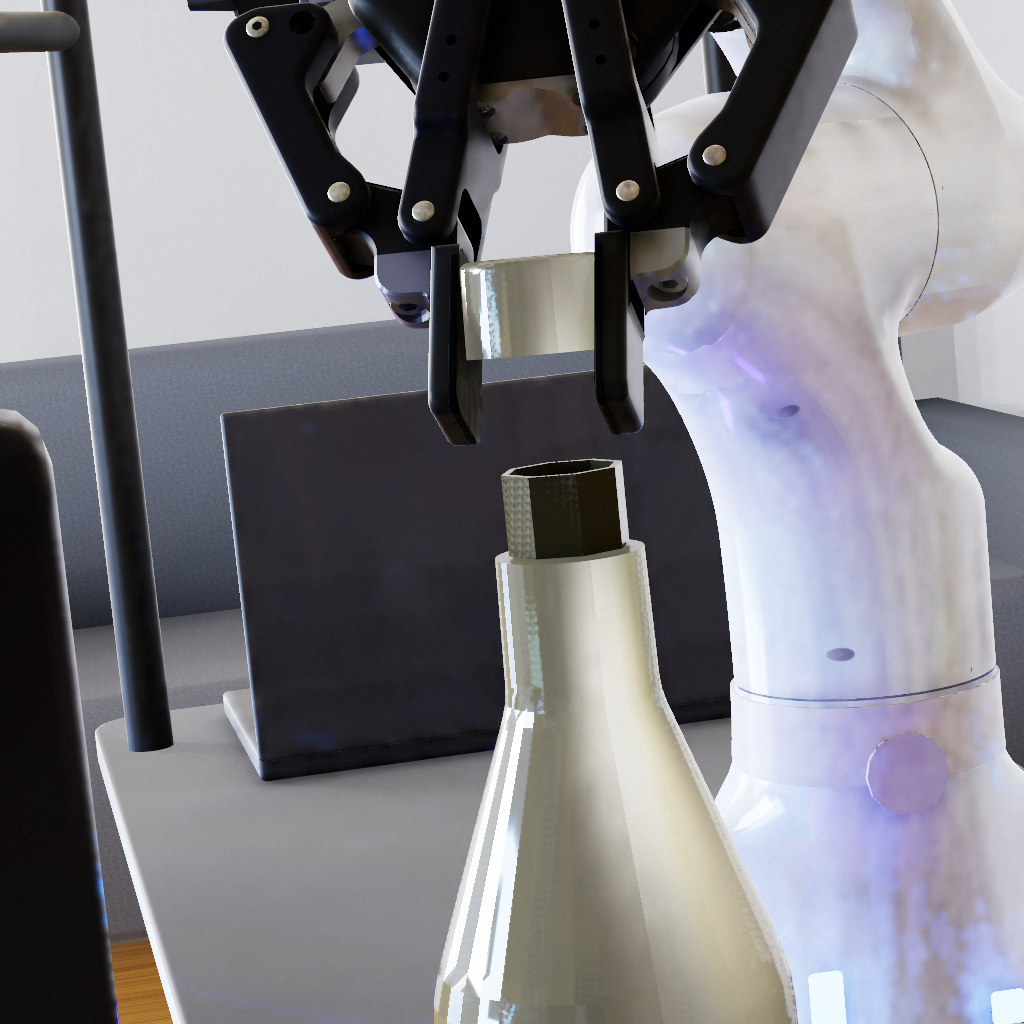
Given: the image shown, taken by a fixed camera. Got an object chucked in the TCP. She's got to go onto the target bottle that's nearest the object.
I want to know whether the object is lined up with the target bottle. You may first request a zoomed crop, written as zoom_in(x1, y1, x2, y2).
zoom_in(410, 220, 710, 520)
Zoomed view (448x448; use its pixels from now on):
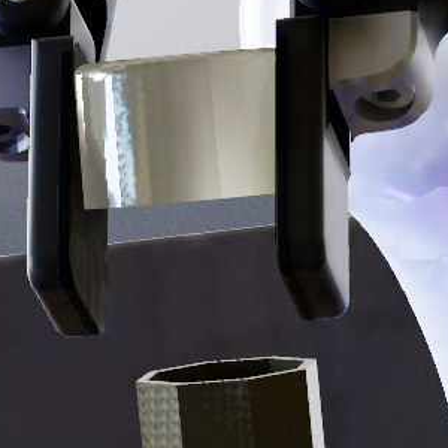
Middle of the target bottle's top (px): [226, 370]
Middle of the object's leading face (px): [192, 199]
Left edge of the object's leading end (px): [82, 209]
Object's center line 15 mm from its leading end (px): [183, 91]
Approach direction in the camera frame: [0.10, 0.99, 0.13]
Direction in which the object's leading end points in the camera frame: [0.09, 0.99, 0.06]
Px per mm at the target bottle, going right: 7.3
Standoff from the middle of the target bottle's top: 22.8 mm
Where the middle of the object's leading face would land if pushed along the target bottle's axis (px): [208, 361]

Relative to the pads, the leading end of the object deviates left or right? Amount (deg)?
0 degrees

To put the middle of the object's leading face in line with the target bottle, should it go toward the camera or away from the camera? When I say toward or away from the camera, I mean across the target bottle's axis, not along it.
Toward

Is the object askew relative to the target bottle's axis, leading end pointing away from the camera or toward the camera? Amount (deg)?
Toward, 4 degrees

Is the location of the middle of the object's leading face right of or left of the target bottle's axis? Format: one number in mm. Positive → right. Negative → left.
-2.3
